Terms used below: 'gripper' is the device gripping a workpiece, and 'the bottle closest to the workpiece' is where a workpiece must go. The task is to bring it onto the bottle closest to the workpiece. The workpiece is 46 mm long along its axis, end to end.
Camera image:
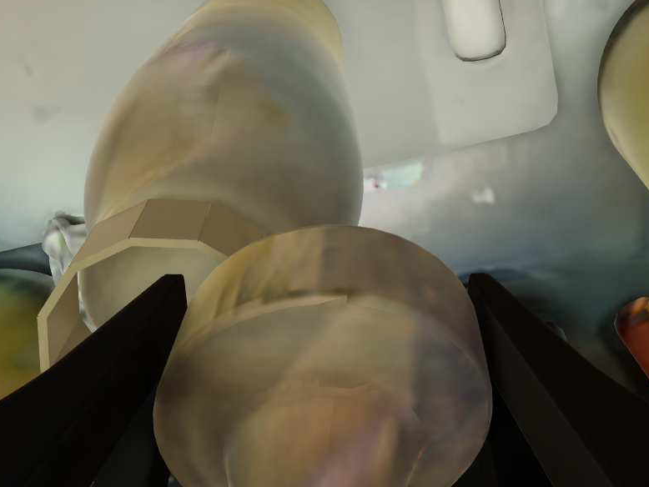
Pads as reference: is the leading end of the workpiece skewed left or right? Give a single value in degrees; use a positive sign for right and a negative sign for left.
-1

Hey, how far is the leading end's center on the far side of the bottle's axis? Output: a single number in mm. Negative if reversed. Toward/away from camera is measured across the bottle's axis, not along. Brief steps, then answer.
Leading end at [330, 340], bottle at [163, 348]
Gap along the axis ≈ 4.7 mm
Pushed straight on, it lands at [330, 321]
Its miss has a component of 46.6 px closer to the camera
Scale that way ≈ 5.51 px/mm
Offset = 46.6 / 5.51 = 8.5 mm
Final answer: -8.5

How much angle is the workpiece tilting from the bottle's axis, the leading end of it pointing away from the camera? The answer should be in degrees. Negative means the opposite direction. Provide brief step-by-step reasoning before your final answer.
If it were straight, the workpiece would be seen about 36° from end-on
It's seen about 41° from end-on
Its tail end leans 41 - 36 = 5° farther from the camera, so its leading end points closer to the camera
Final answer: -5
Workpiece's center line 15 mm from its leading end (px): [330, 419]
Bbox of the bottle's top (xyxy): [36, 237, 288, 447]
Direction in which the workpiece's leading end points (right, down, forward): [-0.05, -0.36, 0.93]
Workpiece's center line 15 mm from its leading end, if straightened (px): [331, 412]
